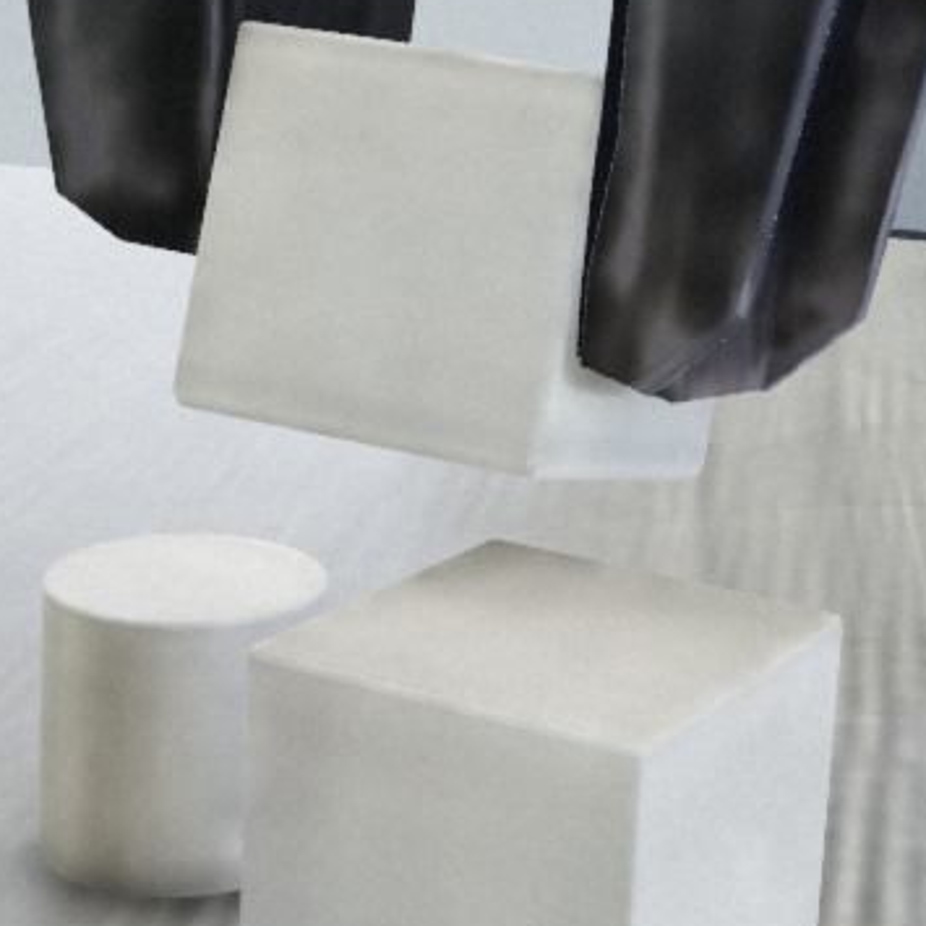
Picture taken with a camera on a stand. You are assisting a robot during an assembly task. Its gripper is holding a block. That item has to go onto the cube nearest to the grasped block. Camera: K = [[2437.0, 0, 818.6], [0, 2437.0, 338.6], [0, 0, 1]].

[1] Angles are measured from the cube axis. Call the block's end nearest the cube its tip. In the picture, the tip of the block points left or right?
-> left

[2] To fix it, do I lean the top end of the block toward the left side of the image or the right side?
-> Left side

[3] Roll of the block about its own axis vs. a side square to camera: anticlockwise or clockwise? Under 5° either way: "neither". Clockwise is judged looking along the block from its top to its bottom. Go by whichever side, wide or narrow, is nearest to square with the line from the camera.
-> clockwise

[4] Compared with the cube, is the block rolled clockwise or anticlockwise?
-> anticlockwise

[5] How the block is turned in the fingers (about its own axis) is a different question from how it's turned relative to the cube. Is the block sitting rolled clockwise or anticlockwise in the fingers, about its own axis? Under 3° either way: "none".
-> none

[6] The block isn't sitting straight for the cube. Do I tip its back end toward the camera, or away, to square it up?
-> Toward

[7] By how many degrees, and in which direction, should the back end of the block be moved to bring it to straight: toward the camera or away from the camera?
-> 11°, toward the camera

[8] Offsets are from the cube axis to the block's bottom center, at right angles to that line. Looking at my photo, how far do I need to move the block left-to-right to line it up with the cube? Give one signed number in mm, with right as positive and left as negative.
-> +8.5 mm

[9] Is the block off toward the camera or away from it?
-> away

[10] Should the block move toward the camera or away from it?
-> toward

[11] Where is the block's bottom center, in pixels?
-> x=448, y=445

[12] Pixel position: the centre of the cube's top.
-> x=560, y=627

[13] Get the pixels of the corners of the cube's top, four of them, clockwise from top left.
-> x=239, y=644, x=491, y=533, x=850, y=612, x=646, y=746

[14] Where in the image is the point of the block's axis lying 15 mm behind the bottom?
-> x=484, y=244

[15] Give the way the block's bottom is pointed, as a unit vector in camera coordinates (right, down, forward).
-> [-0.18, 0.98, 0.00]

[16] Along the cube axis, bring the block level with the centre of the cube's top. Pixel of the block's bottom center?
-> x=444, y=537
